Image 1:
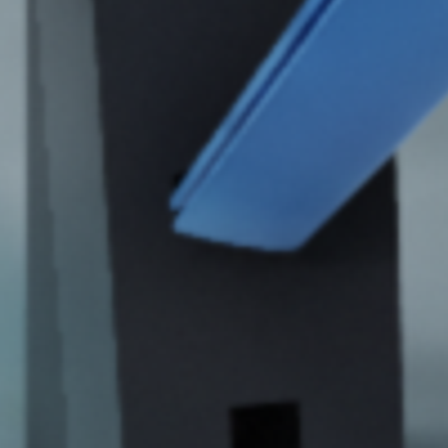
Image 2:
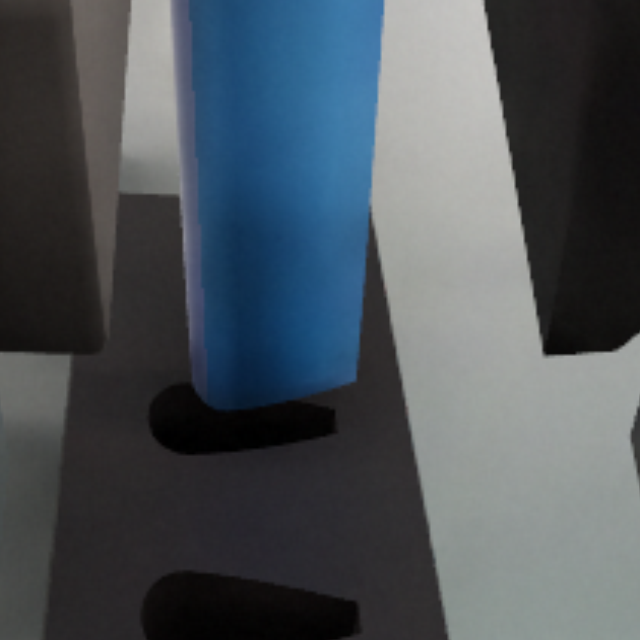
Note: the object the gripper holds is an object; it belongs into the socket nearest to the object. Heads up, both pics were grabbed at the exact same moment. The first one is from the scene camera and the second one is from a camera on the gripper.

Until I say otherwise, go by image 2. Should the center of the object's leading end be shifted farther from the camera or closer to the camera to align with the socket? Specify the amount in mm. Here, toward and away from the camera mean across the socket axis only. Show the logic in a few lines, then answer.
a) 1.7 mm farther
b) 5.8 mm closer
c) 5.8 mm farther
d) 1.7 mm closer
Image 2: leading end at (273, 370), socket at (242, 419)
Image 1: leading end at (241, 212), socket at (254, 191)
Let g be the gap along the axis, d the offset away from image 2's camera, and s the offset to the right in image 2
s ≈ 2.2 mm
In image 2 it looks 4.3 mm out along the axis: 0.77 g + 0.63 d - 0.01 s = 4.3
In image 1 it looks 2.0 mm across the axis (down is positive): 0.99 d + 0.16 s = 2.0
Solving: g = 4.3 mm, d = 1.7 mm
=> d
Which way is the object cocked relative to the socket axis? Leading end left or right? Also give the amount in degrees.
Right, 2°
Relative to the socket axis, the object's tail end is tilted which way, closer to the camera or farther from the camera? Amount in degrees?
Closer, 22°
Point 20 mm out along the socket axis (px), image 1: (314, 203)
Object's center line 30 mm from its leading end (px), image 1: (352, 78)
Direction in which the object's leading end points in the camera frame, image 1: [-0.34, 0.20, 0.92]
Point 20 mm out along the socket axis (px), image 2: (256, 222)
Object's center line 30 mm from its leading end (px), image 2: (275, 153)
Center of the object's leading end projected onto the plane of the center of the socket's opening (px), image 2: (270, 409)
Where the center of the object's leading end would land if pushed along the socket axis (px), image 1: (231, 209)
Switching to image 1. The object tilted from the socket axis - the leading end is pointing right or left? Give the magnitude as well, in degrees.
Left, 3°
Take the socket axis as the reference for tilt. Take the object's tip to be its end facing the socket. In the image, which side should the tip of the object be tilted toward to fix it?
Right
